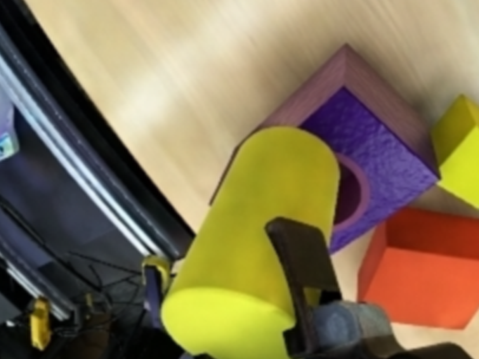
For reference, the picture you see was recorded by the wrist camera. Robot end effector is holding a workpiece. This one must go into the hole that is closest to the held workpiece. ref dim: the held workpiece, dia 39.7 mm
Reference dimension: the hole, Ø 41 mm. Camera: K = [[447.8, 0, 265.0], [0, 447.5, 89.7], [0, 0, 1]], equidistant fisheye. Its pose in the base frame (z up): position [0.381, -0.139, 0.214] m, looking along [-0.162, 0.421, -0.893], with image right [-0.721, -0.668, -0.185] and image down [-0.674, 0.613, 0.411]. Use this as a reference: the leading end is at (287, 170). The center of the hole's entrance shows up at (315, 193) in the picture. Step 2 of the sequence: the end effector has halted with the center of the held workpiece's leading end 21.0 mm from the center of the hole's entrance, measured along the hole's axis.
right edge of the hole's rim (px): (360, 201)

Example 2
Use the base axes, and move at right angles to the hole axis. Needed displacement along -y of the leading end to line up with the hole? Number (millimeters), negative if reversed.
-12.3

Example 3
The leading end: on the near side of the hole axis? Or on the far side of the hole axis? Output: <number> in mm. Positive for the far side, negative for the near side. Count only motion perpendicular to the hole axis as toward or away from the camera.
-25.0

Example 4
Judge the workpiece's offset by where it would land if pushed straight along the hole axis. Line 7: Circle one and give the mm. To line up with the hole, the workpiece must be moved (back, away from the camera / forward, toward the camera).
Back, away from the camera, 25.0 mm
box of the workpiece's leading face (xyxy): [237, 125, 339, 209]

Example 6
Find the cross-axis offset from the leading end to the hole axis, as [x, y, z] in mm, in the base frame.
[-25.5, 12.3, 0.0]

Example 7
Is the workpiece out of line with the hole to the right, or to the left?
left

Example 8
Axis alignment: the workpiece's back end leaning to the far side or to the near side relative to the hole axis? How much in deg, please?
far side, 1 deg

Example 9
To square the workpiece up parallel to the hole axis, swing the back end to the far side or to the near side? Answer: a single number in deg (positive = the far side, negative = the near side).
-1

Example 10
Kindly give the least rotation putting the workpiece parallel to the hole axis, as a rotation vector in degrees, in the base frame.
[2, -1, 0]
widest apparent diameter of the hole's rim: 91 px
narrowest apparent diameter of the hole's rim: 71 px
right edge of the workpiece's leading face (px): (339, 180)
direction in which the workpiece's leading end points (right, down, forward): [0.22, -0.43, 0.88]
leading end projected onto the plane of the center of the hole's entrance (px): (294, 141)

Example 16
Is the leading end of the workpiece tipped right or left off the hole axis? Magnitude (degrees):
right, 2 deg
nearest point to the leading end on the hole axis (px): (310, 224)
